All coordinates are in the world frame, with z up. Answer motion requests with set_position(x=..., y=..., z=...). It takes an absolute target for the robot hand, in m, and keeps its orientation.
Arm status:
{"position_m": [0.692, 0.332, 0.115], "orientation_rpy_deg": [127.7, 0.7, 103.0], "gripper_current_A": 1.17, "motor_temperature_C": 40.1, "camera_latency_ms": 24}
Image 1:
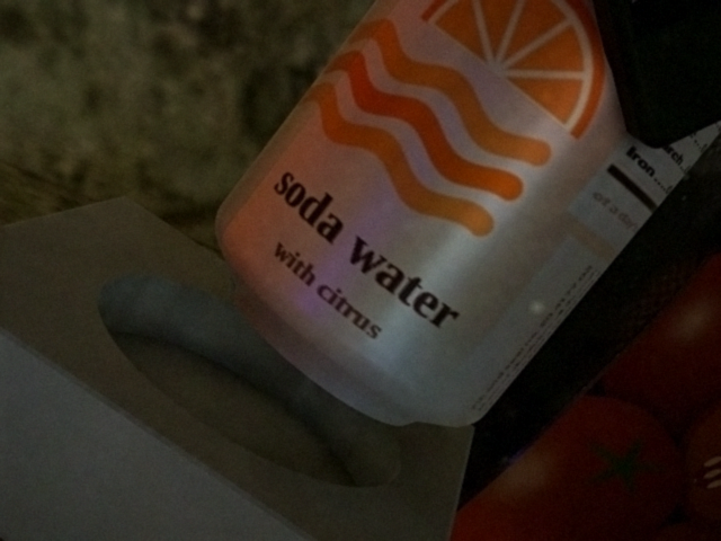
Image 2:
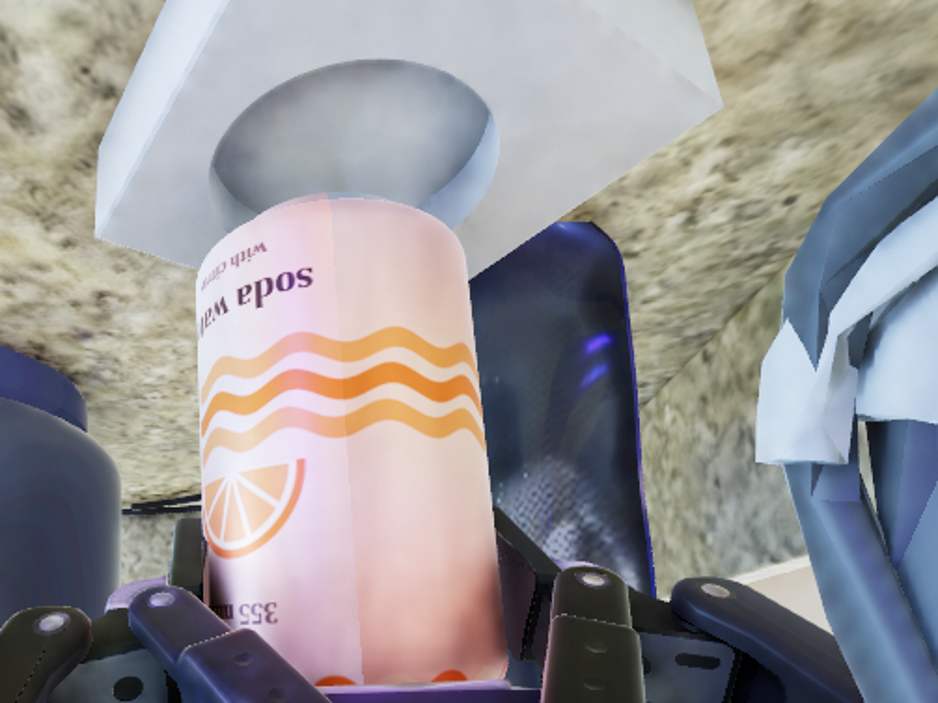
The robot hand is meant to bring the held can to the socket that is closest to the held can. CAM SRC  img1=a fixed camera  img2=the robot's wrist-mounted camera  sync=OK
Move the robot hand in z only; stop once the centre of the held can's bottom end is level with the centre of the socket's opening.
set_position(x=0.692, y=0.332, z=0.102)
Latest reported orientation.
[127.7, 0.7, 103.0]
